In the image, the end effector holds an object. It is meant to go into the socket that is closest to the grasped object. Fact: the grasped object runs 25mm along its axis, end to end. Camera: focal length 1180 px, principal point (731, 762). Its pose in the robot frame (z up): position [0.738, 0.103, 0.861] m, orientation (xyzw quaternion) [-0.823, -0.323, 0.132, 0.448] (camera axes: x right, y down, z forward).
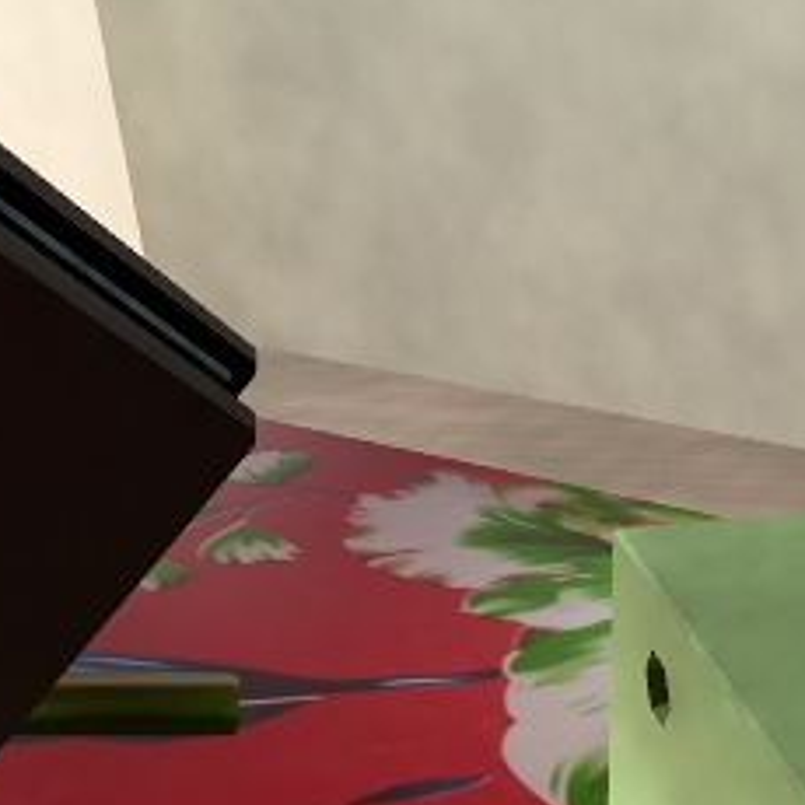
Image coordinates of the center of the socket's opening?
(657, 688)
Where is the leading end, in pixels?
(238, 704)
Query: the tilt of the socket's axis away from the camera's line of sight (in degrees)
74
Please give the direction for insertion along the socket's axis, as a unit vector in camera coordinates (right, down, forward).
[0.93, -0.15, 0.33]
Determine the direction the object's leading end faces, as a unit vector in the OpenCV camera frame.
[0.91, -0.01, 0.41]
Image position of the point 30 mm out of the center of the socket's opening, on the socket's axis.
(250, 742)
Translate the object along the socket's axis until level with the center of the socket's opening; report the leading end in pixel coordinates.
(655, 654)
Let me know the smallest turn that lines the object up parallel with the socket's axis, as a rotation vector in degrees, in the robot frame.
[8, -4, 0]
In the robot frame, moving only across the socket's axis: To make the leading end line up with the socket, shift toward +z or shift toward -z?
-z
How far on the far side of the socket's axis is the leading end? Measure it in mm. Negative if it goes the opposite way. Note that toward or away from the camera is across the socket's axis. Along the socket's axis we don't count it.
-0.6
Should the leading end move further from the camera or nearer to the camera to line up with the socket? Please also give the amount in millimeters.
0.6 mm further
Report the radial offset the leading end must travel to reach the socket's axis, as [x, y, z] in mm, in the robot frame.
[0.7, -0.4, -2.6]
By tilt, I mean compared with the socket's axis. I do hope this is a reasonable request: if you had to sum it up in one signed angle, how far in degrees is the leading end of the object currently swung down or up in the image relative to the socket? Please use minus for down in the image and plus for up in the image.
-8°
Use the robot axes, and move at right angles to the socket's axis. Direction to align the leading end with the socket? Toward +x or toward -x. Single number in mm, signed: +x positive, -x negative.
0.7
